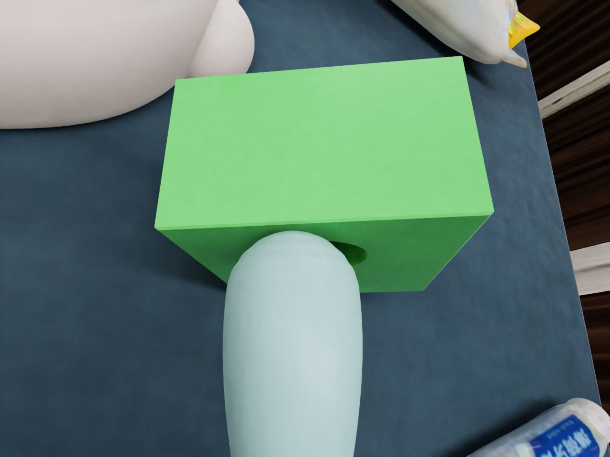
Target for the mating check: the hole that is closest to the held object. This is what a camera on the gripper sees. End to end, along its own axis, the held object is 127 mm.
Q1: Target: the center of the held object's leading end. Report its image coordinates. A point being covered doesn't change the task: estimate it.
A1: (293, 233)

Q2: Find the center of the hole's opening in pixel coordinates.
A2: (313, 257)

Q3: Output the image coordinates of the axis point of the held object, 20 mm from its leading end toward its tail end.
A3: (292, 312)

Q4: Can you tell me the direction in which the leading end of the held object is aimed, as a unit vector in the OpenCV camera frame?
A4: [-0.01, -0.93, 0.37]

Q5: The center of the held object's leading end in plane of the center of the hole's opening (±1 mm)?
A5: yes

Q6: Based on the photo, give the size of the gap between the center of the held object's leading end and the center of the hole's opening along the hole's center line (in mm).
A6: 0.0

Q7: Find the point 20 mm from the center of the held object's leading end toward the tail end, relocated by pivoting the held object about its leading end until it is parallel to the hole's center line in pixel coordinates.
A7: (293, 312)

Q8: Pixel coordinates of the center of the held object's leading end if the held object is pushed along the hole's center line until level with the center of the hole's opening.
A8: (293, 233)

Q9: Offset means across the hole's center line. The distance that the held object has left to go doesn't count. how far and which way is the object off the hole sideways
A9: 5.6 mm left

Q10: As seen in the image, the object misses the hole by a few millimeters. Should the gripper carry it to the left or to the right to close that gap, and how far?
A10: To the right, 5.6 mm

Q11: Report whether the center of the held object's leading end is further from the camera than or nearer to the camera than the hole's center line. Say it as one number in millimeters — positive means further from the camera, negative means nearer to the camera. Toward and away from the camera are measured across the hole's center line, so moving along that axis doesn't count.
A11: -21.2

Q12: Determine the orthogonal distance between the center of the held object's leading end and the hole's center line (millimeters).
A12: 21.9

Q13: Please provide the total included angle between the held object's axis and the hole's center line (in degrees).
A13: 1
